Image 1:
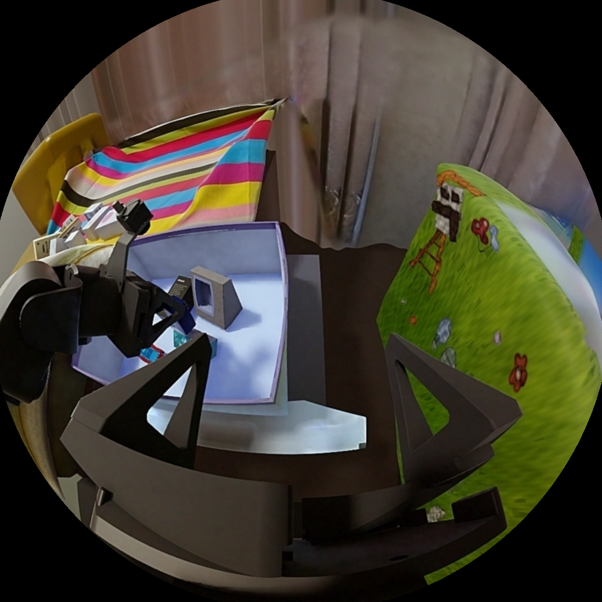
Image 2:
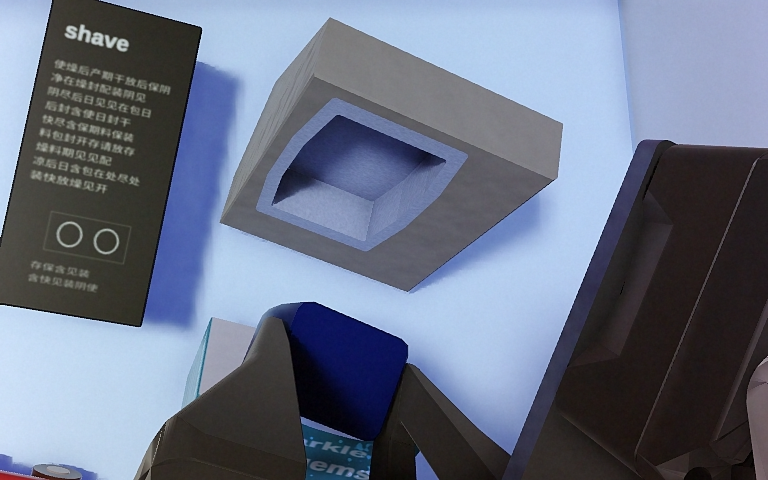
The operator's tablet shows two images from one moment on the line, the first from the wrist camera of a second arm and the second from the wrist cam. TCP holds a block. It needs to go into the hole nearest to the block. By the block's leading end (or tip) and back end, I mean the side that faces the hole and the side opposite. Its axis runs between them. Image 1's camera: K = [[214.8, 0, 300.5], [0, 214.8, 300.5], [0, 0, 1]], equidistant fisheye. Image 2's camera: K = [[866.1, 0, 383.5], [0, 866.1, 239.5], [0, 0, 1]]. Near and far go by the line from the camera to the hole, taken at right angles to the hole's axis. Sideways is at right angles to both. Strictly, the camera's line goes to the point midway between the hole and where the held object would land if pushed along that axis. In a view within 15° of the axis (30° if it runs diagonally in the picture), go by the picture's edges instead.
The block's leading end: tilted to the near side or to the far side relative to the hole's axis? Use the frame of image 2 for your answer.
near side
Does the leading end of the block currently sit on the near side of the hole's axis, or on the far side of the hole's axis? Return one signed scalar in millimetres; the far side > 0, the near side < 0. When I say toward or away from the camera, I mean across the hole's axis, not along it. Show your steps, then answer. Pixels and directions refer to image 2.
Image 2: leading end at [331, 325], hole at [352, 185]
Image 1: leading end at [185, 309], hole at [203, 296]
Let g be the gap along the axis, d the offset away from image 2's camera, and s the offset to the right in image 2
s ≈ 3.0 mm
In image 2 it looks 34.8 mm out along the axis: 0.85 g + 0.52 d = 34.8
In image 1 it looks 0.0 mm across the axis (down is positive): 0.88 d + 0.48 s = 0.0
Solving: g = 41.9 mm, d = -1.6 mm
Final answer: -1.6
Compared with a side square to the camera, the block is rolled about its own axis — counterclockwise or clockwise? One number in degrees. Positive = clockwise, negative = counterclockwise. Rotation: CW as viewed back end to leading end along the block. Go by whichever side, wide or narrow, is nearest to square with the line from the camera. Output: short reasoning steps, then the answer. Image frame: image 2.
Across its leading end, its midline runs from [275, 302] to [384, 348]
Square to the camera, that would run from [274, 304] to [387, 347]
So it's rolled about 12° clockwise
Final answer: 12
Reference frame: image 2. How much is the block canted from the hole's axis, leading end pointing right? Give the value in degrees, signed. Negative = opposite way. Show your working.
Leading end at [331, 325]
20 mm back along its center line: [301, 403]
If it were straight, that would be at [313, 403]
The difference has a component of 11.8 px left
At about 4.22 px/mm, that's 11.8 / 4.22 = 2.8 mm
Its back end leans asin(2.8 / 20) = 8° that way, so its leading end points right
Final answer: 8
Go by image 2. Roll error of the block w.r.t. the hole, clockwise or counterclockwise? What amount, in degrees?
counterclockwise, 2°
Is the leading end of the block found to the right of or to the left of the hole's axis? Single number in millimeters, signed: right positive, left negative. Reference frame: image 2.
3.0
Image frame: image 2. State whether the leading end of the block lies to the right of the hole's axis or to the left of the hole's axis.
right
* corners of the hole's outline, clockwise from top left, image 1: [194, 277], [210, 285], [213, 314], [197, 306]
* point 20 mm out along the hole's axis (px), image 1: [194, 302]
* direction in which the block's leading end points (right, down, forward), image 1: [0.46, -0.66, 0.60]
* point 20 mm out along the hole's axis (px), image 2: [336, 249]
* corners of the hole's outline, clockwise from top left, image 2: [328, 110], [455, 164], [371, 244], [263, 203]
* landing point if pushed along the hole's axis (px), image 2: [363, 184]
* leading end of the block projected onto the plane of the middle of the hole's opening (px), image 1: [204, 295]
